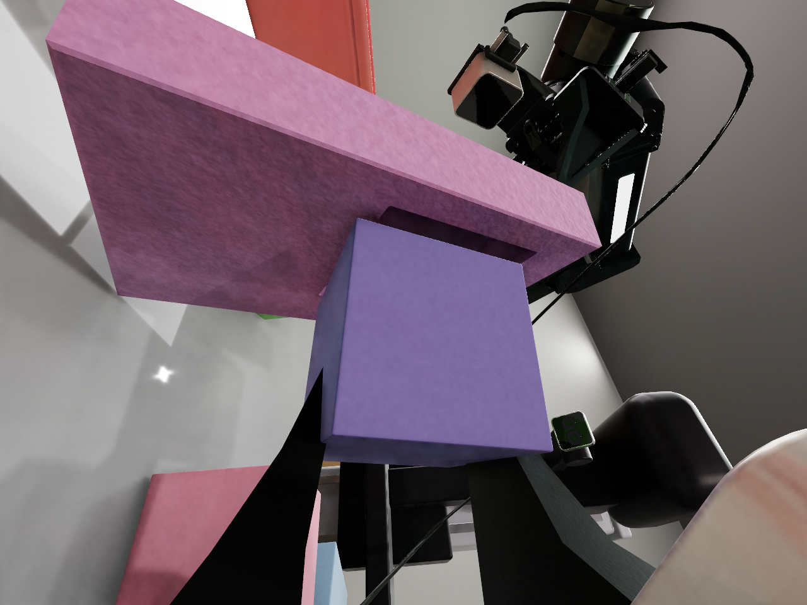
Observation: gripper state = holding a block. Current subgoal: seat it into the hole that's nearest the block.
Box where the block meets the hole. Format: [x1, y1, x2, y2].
[250, 80, 680, 510]
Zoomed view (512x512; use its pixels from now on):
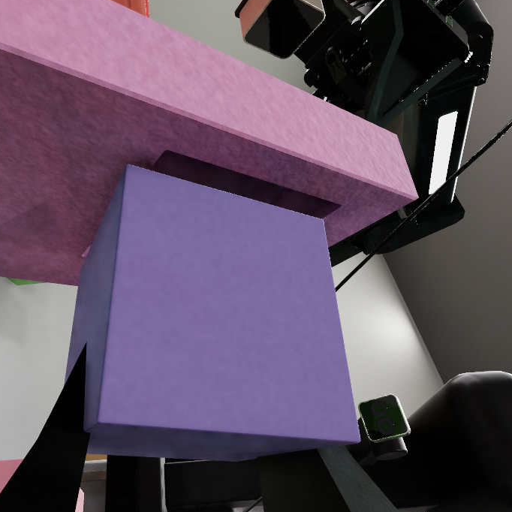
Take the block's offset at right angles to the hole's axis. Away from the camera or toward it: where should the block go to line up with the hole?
Away from it
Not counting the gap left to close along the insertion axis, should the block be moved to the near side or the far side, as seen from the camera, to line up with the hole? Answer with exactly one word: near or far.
far
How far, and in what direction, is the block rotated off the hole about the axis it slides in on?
8 degrees counterclockwise
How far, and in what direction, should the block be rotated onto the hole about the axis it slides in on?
8 degrees clockwise
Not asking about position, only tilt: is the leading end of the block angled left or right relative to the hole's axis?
right
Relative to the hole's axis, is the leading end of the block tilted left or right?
right
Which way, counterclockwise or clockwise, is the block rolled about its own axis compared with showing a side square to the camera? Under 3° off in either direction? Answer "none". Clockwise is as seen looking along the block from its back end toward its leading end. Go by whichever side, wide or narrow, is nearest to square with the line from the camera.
clockwise
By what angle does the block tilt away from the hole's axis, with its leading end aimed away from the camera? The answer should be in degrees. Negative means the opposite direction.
5
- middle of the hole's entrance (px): [205, 232]
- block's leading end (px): [191, 247]
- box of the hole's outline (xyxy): [81, 149, 346, 279]
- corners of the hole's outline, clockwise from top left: [165, 149], [346, 206], [227, 279], [81, 256]
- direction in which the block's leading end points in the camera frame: [0.02, -0.87, 0.48]
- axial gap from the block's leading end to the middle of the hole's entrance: 7 mm
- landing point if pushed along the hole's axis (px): [189, 227]
